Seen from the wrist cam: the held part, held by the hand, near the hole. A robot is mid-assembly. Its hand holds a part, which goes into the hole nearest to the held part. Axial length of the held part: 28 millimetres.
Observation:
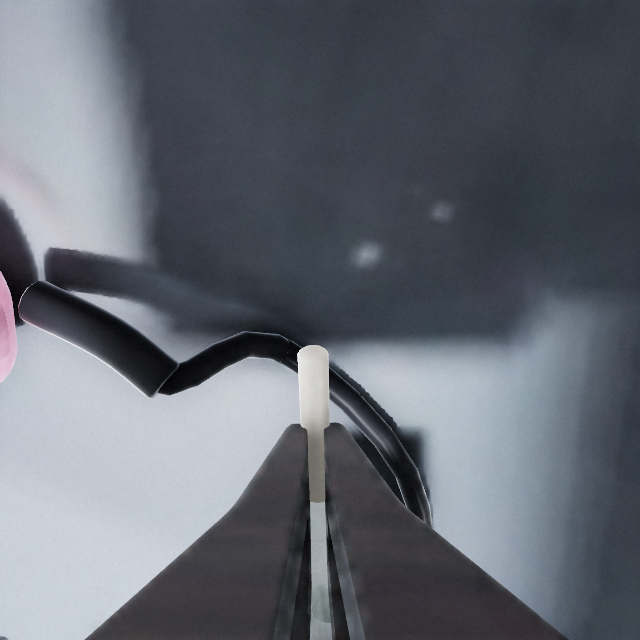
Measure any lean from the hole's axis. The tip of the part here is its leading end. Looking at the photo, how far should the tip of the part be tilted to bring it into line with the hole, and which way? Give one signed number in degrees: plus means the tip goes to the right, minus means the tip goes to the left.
3°
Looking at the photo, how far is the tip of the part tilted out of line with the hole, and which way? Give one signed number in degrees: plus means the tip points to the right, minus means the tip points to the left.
-3°
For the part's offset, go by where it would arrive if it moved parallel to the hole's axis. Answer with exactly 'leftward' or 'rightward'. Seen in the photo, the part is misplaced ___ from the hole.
leftward
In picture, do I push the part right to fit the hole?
Yes
